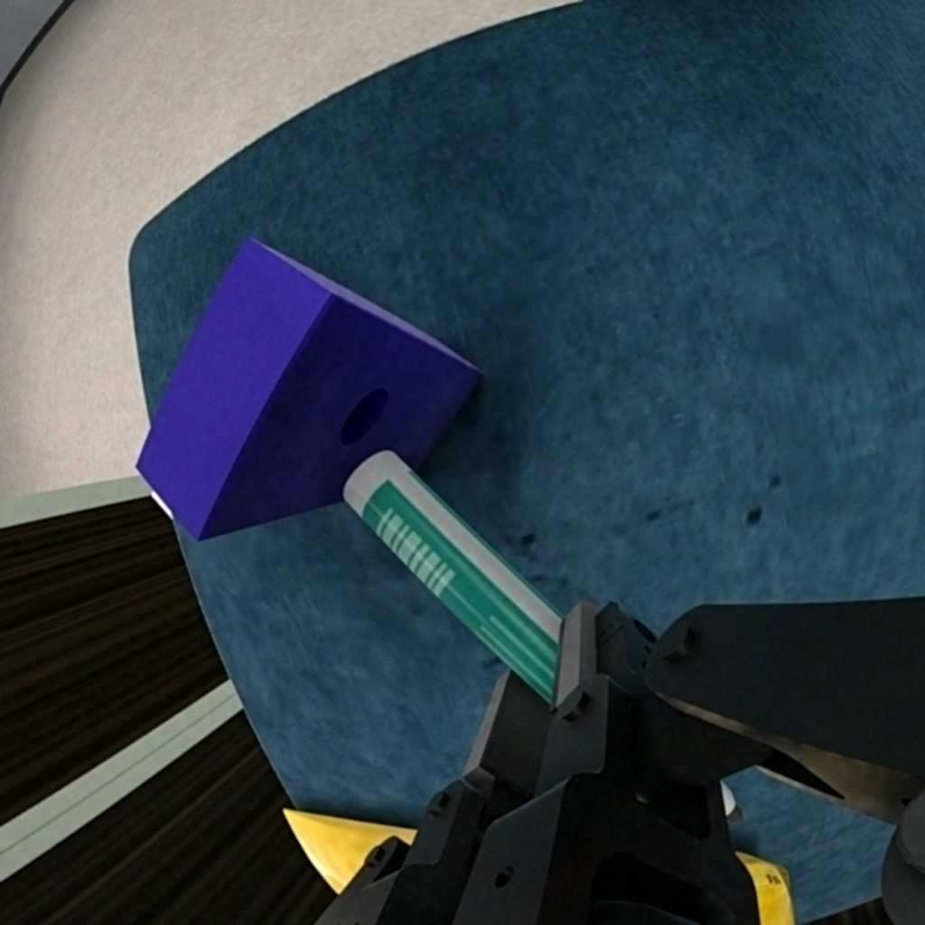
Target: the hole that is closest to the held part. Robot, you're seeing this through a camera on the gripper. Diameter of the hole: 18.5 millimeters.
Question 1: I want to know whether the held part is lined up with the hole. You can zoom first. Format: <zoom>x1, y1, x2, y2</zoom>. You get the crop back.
<zoom>140, 290, 560, 710</zoom>
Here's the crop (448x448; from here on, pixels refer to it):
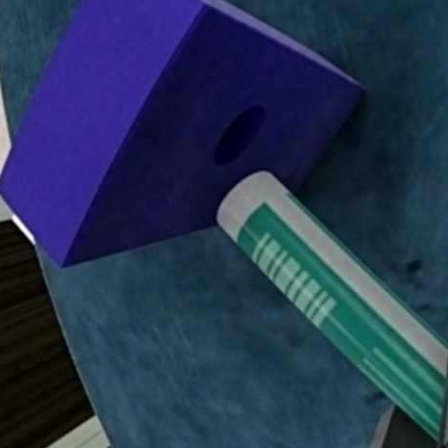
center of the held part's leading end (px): (244,198)
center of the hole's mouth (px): (239,135)
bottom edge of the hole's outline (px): (216,164)
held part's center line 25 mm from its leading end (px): (317,272)
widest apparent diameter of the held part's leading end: 72 px
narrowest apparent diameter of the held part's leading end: 29 px
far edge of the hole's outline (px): (249,145)
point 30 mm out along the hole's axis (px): (333,210)
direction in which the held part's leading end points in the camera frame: [-0.70, -0.65, 0.29]
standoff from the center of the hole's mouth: 11.8 mm
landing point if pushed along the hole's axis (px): (208,168)
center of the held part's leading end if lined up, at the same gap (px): (275,164)
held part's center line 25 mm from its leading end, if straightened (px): (326,265)

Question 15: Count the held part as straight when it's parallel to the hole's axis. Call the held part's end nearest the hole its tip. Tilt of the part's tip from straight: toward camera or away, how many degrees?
Away, 6.7°

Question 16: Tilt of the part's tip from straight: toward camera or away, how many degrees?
Away, 6.7°

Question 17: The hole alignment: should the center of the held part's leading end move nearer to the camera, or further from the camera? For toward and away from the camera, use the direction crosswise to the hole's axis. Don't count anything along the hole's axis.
further

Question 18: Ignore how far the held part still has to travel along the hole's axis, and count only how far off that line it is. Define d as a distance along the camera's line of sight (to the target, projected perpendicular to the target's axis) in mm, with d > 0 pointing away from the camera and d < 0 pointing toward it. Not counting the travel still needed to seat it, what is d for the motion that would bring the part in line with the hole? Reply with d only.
2.3
